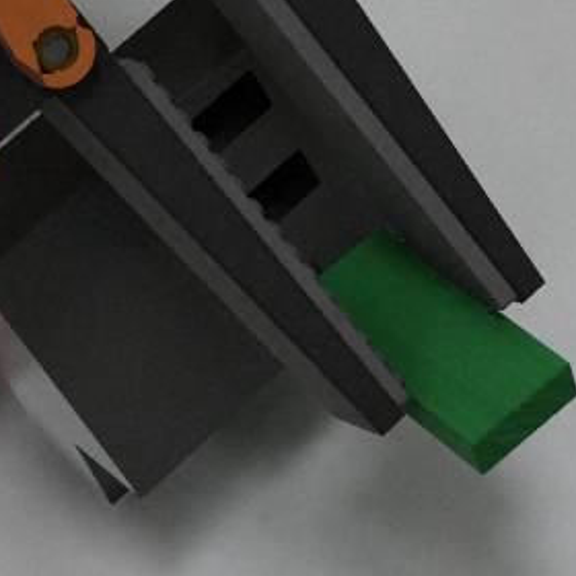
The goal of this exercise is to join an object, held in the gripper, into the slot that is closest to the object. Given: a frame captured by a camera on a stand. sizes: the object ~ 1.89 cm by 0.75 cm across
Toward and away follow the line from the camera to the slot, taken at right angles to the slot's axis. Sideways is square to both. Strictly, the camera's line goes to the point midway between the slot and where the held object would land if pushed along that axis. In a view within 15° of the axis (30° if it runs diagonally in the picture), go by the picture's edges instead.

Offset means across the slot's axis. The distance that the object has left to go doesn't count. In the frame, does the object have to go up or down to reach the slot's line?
It has to go up in the frame.
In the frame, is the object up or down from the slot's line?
It's down from the line in the frame.
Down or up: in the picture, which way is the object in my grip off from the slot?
down
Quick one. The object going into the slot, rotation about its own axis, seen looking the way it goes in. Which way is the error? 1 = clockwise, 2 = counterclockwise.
1
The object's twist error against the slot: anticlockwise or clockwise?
The twist error is clockwise.
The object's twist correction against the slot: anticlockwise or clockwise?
The twist correction is anticlockwise.
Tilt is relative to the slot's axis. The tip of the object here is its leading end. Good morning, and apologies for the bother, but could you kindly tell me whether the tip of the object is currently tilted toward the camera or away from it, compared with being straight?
Toward
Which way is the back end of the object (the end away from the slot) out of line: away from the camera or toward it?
Away from the camera
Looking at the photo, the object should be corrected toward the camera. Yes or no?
No
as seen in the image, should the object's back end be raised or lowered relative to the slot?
it should be raised.
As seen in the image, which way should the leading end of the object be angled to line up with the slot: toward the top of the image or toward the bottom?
bottom
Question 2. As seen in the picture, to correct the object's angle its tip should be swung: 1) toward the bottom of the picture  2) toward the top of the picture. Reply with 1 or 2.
1
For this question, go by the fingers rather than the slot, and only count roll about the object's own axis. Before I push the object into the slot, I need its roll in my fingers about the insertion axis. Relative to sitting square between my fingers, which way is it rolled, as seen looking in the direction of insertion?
Clockwise
